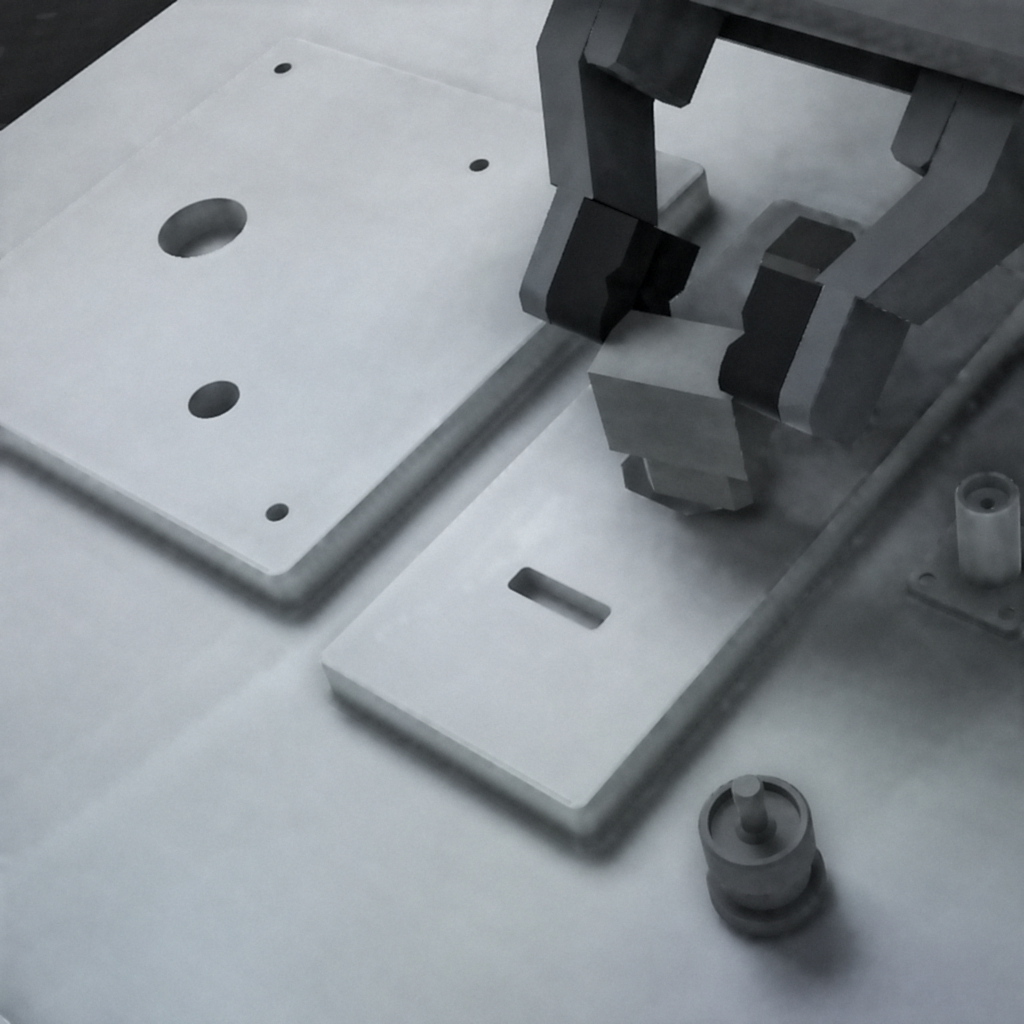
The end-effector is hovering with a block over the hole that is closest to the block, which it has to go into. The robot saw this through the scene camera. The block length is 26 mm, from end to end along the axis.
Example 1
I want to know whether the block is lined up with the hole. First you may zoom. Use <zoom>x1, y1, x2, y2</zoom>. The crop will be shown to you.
<zoom>470, 270, 890, 690</zoom>
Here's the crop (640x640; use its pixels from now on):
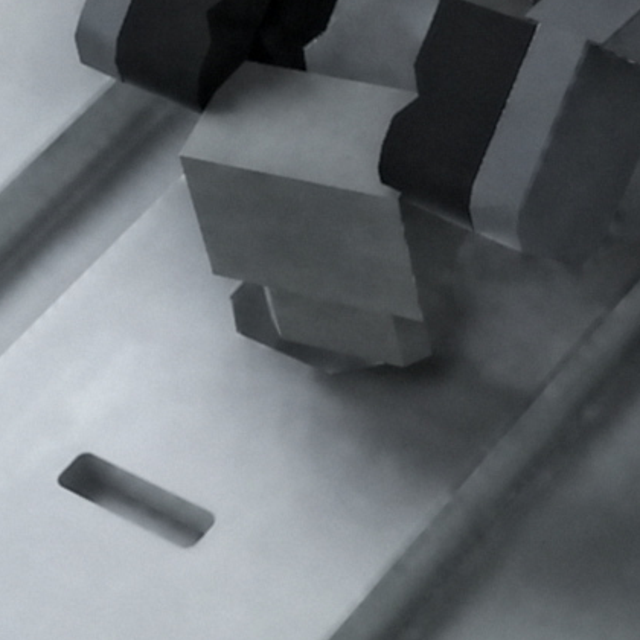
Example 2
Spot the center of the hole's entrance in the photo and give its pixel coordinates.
x=314, y=318
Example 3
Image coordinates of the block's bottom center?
x=358, y=321
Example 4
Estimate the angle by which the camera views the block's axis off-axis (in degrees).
41
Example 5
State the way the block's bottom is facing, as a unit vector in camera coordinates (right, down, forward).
[0.23, 0.63, 0.74]
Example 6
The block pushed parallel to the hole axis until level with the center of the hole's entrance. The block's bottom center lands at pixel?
x=365, y=352
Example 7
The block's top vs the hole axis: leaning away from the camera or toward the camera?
toward
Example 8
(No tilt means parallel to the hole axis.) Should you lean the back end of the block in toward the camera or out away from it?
away
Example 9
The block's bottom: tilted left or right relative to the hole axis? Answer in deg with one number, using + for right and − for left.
1
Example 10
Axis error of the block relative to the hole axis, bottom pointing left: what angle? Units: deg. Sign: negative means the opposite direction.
-1
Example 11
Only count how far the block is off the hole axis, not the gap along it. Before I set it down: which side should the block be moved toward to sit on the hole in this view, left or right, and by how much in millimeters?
Left, 4.1 millimeters
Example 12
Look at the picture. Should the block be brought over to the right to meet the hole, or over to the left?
left
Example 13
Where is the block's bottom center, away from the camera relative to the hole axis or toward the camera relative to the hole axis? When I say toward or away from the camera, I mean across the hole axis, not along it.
toward
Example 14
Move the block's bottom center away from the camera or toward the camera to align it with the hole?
away
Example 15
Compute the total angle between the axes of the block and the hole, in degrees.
3
